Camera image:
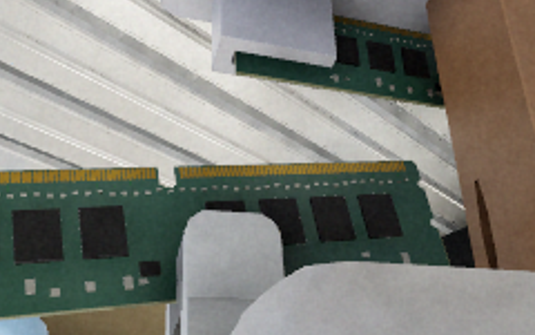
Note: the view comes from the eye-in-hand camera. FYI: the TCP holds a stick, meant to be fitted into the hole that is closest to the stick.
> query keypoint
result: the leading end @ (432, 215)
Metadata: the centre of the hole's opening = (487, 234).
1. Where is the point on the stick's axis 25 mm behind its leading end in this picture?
(336, 221)
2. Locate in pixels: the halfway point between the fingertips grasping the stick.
(218, 241)
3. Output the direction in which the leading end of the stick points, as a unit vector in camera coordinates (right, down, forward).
[0.93, -0.07, 0.36]
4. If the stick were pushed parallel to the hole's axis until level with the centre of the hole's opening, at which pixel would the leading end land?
(489, 221)
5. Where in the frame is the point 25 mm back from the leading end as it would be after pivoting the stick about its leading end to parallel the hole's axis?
(333, 205)
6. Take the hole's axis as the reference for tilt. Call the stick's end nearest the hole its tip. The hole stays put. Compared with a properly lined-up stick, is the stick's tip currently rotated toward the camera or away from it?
The tip is rotated 5° away from the camera.
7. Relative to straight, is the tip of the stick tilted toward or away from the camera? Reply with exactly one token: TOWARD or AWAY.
AWAY
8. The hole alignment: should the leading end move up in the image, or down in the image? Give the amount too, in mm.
3.2 mm down
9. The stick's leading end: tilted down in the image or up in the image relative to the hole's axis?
up
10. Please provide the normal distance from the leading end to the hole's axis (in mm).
3.2
